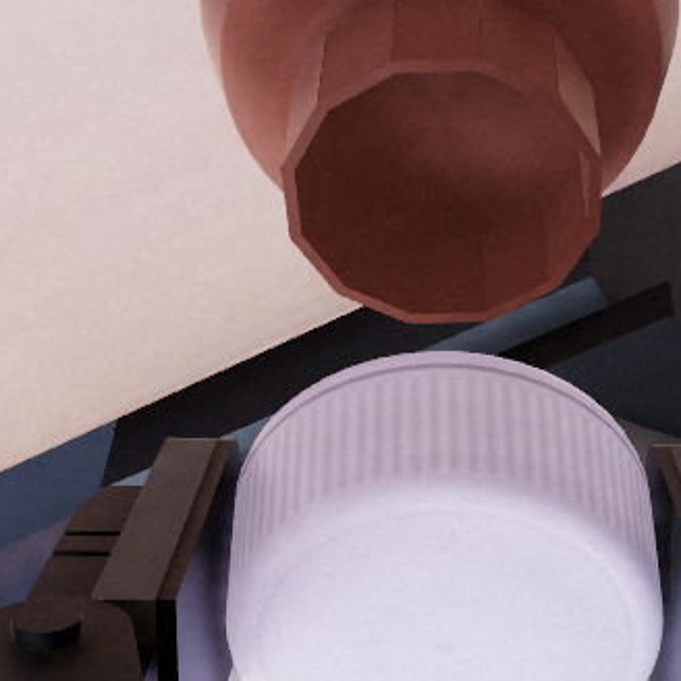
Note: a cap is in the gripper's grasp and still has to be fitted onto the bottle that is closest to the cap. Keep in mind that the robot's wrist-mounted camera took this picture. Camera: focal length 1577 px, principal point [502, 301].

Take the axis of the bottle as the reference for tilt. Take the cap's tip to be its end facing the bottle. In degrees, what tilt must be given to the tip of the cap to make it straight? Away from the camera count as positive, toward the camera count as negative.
-2°
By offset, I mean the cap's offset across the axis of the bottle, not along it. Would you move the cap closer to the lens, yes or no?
Yes
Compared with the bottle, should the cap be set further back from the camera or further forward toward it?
Further forward
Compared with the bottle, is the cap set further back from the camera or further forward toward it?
Further back
